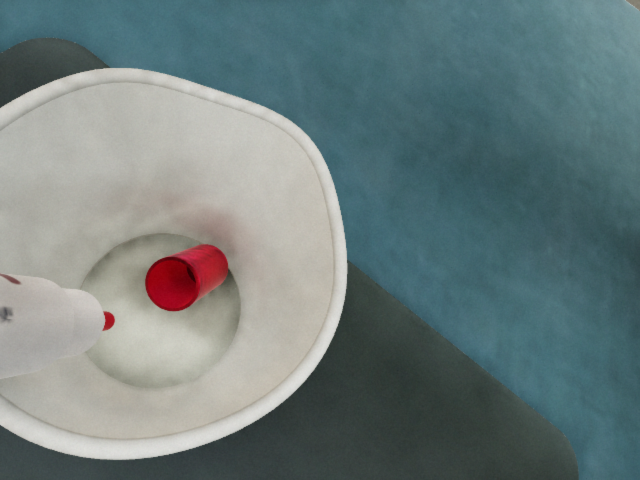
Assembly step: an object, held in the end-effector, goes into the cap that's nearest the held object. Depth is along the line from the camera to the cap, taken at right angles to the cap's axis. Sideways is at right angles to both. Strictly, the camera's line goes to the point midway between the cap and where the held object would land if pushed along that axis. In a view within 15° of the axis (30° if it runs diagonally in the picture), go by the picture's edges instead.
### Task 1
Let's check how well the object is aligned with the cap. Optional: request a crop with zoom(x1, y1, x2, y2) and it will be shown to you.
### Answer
zoom(0, 220, 250, 470)
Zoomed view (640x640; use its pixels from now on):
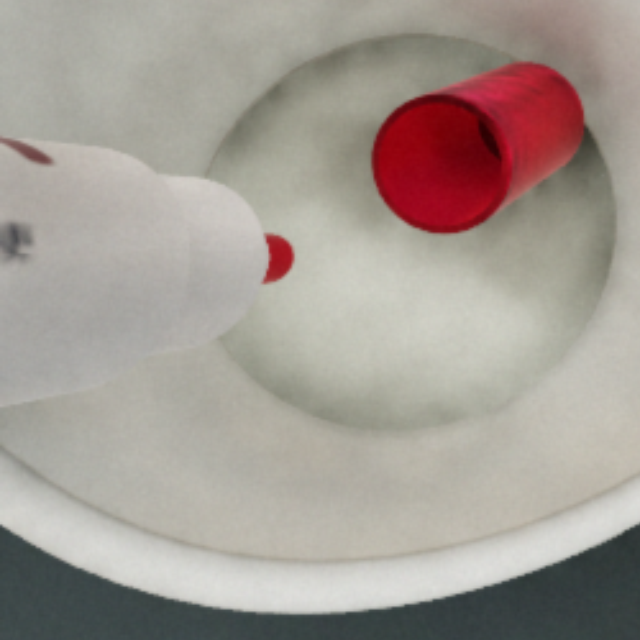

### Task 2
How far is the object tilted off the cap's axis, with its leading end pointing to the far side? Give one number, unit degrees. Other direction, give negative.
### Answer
9

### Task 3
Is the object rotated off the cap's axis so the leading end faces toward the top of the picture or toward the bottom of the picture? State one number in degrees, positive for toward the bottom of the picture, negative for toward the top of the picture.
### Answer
13

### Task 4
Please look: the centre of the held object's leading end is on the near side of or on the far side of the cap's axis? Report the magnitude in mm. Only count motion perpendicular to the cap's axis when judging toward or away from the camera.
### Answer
far side, 2 mm

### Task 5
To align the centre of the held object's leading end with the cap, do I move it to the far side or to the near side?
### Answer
near side

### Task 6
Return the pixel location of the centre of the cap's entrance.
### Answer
(440, 165)

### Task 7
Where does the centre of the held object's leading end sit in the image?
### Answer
(277, 258)

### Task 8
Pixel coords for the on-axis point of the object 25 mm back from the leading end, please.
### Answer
(61, 267)

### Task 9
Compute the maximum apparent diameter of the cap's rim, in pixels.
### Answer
125 px

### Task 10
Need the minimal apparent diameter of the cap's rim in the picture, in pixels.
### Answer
119 px

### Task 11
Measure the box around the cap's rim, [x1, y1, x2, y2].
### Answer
[379, 103, 501, 226]

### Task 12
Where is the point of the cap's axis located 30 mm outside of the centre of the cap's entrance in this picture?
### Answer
(295, 240)

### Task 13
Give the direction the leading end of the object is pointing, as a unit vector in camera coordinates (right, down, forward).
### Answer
[0.02, 0.17, 0.99]

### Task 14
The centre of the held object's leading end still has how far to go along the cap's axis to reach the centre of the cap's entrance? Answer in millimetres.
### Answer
29 mm

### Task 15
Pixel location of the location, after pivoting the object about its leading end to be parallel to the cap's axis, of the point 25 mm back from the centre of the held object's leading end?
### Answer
(48, 380)

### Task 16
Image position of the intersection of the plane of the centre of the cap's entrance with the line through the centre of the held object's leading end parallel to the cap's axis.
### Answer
(423, 179)
